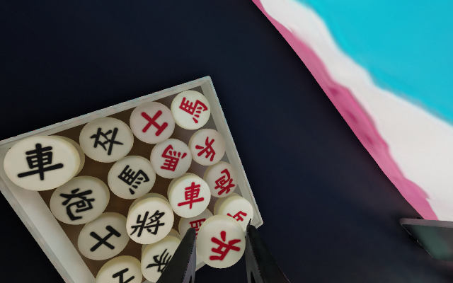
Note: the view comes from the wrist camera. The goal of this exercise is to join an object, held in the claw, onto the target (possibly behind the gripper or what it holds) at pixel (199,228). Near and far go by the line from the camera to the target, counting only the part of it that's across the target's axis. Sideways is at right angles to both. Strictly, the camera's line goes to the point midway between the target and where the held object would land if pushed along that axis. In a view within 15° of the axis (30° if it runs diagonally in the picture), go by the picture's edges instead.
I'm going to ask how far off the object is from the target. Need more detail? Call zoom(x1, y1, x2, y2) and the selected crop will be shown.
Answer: zoom(110, 130, 250, 270)
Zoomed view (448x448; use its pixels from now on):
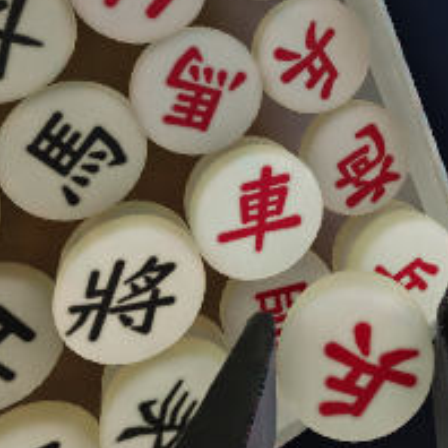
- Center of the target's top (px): x=285, y=315
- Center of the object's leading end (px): x=355, y=338
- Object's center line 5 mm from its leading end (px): x=355, y=354
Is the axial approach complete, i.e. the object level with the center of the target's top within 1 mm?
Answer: No
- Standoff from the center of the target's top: 2.94 cm
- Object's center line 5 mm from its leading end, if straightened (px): x=366, y=354
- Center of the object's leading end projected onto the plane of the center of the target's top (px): x=307, y=268
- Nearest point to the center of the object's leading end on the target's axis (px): x=328, y=399
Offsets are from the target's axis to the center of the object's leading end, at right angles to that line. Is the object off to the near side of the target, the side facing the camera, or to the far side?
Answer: near
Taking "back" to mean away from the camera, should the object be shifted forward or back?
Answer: back
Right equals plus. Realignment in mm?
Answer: -9.1 mm
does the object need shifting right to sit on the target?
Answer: no
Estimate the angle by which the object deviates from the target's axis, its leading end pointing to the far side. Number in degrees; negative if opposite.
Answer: +13
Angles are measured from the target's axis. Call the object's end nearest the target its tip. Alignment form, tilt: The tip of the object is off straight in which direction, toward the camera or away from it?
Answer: The tip is off straight by 13° away from the camera.
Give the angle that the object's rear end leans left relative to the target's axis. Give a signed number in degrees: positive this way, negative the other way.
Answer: +19
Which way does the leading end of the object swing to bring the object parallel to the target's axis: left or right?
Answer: Left
